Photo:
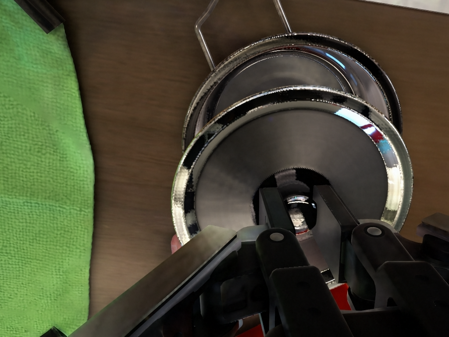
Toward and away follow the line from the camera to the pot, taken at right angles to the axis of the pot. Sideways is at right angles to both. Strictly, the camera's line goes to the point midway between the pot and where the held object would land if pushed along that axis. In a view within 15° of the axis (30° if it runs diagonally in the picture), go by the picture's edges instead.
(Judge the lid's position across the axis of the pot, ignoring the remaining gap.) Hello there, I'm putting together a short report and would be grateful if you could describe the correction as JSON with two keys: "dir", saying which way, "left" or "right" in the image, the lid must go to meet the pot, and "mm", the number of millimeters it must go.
{"dir": "right", "mm": 9.4}

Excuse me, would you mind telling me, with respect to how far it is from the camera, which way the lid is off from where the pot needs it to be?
Too far from the camera

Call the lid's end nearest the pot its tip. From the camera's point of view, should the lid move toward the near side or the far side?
Toward the near side.
